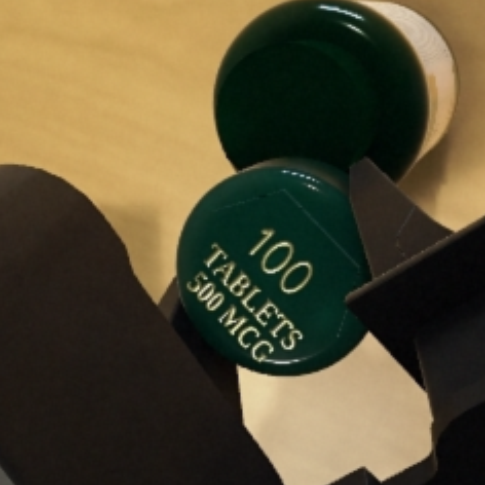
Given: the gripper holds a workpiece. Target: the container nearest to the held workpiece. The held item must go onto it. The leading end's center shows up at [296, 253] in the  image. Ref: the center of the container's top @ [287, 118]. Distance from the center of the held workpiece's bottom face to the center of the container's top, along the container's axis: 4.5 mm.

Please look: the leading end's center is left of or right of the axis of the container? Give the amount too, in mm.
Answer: Right, 3 mm
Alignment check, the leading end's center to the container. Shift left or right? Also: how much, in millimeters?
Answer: Left, 3 mm
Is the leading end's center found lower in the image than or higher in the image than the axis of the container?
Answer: Lower
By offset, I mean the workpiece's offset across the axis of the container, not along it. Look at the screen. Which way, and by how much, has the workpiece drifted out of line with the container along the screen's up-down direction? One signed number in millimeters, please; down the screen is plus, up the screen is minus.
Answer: +27 mm
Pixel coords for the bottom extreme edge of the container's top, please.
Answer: [287, 194]
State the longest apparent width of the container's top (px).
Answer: 152 px
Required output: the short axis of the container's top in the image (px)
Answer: 145 px
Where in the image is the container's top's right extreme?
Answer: [363, 120]
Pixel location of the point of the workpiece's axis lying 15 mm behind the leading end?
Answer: [277, 271]
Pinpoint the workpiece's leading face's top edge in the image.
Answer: [296, 156]
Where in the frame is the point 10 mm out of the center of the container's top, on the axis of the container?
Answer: [274, 123]
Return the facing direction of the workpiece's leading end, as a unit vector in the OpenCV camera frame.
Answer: [0.24, -0.11, 0.96]
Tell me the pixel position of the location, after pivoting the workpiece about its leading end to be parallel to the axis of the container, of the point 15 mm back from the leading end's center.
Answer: [276, 272]
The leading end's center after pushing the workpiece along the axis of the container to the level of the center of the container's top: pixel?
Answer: [302, 248]
